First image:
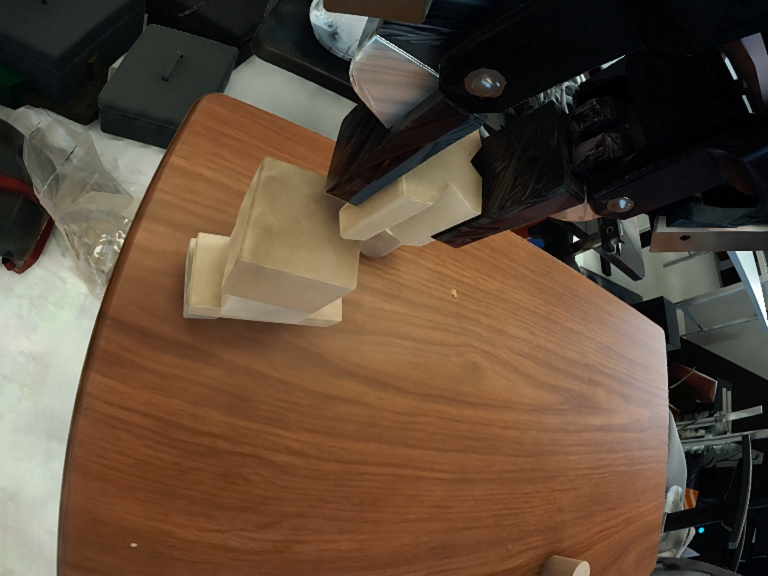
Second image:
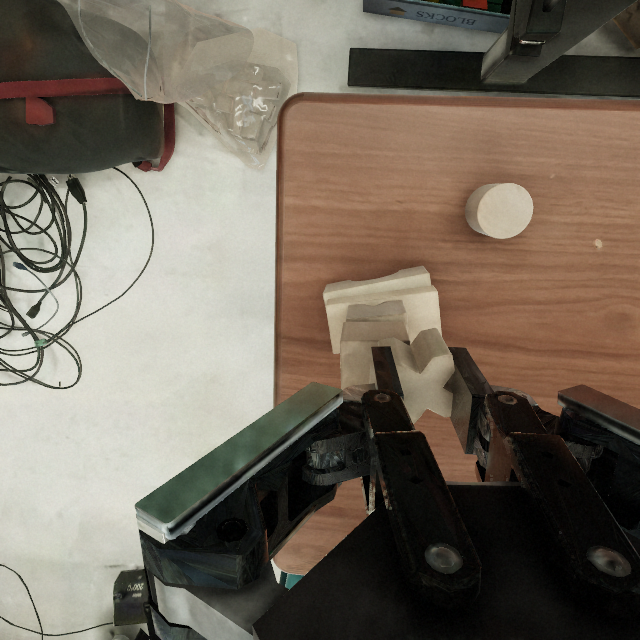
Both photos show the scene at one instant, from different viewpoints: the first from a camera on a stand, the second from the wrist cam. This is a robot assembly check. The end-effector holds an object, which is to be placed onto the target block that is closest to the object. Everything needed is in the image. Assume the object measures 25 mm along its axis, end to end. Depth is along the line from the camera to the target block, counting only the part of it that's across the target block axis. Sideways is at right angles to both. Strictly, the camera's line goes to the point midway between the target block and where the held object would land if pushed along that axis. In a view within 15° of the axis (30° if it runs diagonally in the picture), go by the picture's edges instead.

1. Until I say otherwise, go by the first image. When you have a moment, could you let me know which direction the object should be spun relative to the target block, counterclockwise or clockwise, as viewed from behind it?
Clockwise
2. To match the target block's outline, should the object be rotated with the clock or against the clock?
with
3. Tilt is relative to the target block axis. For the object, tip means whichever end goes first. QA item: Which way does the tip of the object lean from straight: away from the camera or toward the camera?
The tip leans 2° away from the camera.
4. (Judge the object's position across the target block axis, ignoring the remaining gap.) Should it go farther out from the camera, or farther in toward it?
Farther in toward the camera, 15 mm.
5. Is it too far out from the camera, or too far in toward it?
Too far out from the camera, 15 mm.
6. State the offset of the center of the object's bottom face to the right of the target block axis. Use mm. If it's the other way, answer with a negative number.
8
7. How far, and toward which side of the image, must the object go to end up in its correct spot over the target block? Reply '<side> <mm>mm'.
left 8mm
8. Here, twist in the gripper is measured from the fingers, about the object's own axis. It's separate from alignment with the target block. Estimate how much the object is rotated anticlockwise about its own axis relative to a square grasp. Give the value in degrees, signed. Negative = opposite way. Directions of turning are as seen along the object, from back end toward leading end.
15
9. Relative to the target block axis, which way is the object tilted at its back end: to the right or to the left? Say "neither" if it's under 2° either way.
Right
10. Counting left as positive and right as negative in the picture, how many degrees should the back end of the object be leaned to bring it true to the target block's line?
5°
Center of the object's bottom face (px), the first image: (379, 197)
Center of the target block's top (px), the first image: (309, 219)
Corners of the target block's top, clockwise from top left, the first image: (264, 153), (367, 189), (357, 290), (237, 259)
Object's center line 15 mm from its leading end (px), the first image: (416, 172)
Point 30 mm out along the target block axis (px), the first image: (369, 152)
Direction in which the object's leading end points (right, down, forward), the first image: [-0.55, 0.18, 0.82]
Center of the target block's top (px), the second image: (375, 373)
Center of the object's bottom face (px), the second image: (412, 360)
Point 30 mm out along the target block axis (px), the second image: (376, 405)
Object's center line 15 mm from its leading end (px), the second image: (419, 378)
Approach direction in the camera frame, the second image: [0.10, -0.26, 0.96]
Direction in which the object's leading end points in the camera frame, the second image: [0.05, -0.34, 0.94]
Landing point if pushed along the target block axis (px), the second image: (411, 354)
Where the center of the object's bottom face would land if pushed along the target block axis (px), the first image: (366, 209)
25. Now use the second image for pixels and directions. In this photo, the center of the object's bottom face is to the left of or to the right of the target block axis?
Right
